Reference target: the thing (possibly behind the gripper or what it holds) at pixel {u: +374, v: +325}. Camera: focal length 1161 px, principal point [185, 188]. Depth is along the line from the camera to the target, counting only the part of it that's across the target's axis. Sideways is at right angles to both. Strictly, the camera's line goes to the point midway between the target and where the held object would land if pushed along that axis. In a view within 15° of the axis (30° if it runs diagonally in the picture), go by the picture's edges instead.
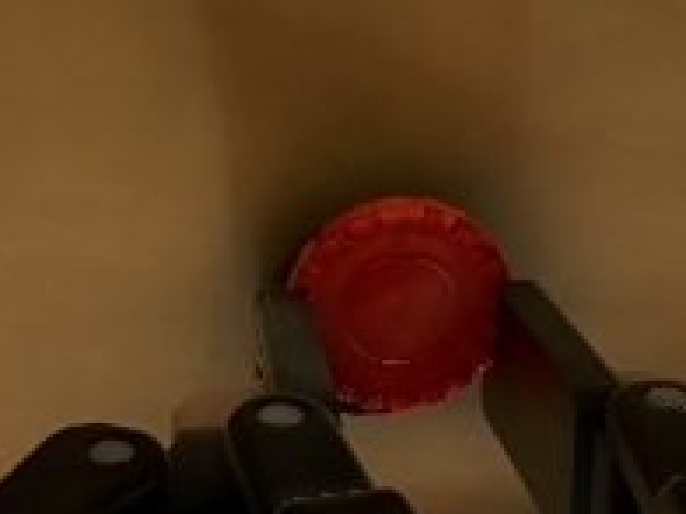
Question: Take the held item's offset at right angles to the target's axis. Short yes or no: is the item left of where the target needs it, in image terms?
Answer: No

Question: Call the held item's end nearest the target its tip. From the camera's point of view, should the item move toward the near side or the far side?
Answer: Toward the far side.

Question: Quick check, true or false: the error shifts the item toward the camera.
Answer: True

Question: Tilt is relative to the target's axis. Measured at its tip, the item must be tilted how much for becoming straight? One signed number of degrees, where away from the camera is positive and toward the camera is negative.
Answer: -3°

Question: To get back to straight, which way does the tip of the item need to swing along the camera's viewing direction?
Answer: Toward the camera
